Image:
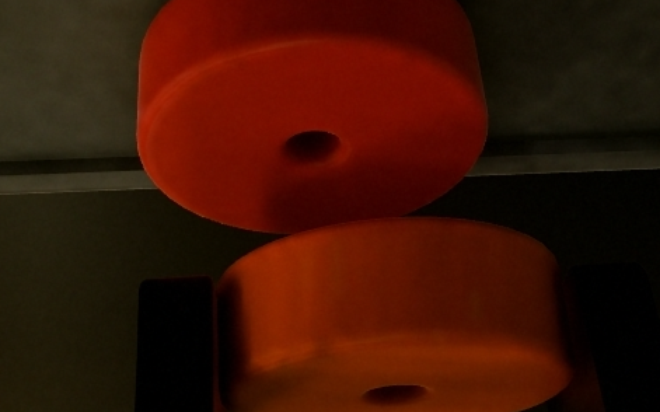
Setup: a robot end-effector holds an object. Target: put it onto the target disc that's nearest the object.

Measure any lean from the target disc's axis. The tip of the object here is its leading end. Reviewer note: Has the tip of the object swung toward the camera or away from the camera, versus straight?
The tip has swung 8° toward the camera.

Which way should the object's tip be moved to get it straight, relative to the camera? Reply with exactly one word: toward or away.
away

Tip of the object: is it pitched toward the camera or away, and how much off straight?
Toward, 8°

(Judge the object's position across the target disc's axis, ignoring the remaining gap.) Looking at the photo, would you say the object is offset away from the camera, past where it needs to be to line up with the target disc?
Yes

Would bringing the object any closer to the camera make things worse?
No

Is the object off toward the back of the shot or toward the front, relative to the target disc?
Toward the back

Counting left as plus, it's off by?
-6 mm

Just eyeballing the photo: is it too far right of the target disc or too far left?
It's too far right.
